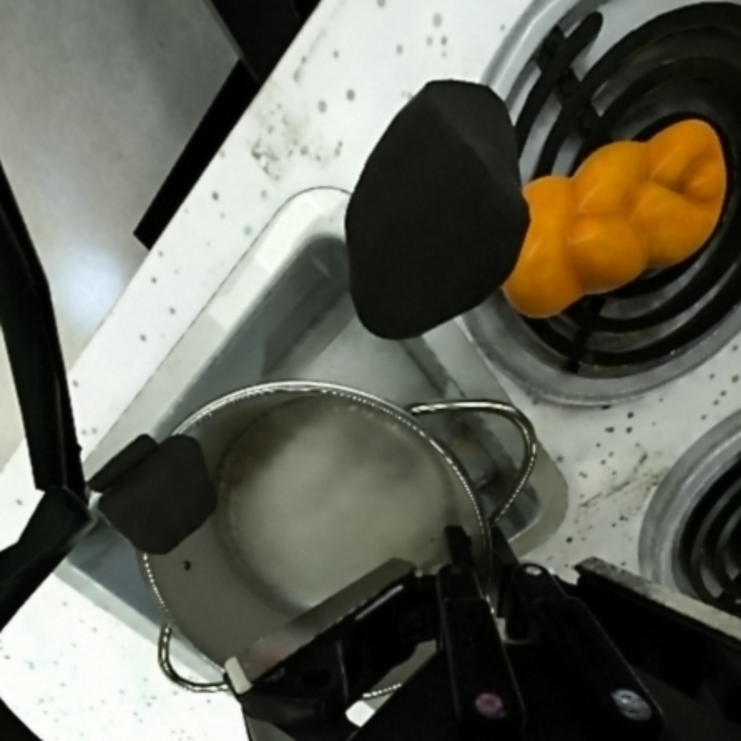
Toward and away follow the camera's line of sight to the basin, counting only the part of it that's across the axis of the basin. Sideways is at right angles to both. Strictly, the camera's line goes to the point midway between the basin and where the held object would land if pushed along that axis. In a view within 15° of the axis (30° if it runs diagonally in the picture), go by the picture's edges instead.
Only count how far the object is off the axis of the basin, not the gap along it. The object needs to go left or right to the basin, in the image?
Left
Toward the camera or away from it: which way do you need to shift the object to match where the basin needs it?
Away
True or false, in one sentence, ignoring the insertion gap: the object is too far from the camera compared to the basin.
False, it is not too far from the camera.
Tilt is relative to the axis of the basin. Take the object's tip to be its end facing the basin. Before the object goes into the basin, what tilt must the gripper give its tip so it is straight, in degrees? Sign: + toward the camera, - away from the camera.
+4°
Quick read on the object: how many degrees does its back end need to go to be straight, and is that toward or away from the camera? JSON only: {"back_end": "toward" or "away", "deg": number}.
{"back_end": "away", "deg": 4}
